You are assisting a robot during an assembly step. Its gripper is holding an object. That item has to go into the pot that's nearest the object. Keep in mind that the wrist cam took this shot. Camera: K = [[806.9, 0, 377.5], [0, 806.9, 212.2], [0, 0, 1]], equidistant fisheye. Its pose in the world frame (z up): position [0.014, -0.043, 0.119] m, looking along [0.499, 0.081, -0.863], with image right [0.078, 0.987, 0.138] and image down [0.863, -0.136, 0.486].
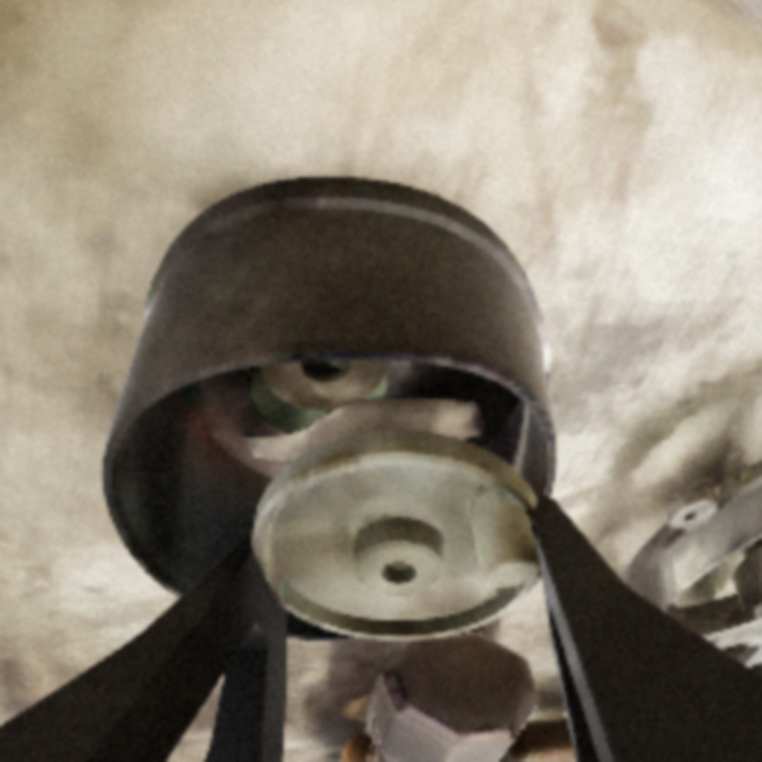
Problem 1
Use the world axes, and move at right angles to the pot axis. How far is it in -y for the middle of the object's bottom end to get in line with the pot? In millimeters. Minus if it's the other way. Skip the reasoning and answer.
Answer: 9.9
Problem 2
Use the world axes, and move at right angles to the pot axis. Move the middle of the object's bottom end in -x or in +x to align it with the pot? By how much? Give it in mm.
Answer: -x, 0.2 mm
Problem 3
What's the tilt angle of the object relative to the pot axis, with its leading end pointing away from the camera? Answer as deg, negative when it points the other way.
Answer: 4.9
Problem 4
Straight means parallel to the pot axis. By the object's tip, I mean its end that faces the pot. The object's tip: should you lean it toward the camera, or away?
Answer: toward
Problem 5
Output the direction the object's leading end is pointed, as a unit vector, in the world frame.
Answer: [0.08, 0.17, -0.98]
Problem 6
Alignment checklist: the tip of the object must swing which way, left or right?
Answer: left
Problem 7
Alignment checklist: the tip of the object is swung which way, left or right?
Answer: right
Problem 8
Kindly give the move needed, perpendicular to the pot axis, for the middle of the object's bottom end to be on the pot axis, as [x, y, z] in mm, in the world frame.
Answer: [-0.2, -9.9, 0.0]
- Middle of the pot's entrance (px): (331,523)
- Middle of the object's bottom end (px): (398,534)
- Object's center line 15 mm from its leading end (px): (395,611)
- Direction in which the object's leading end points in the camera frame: [0.04, -0.43, 0.90]
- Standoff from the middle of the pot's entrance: 3.9 mm
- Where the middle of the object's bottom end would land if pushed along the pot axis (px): (394,515)
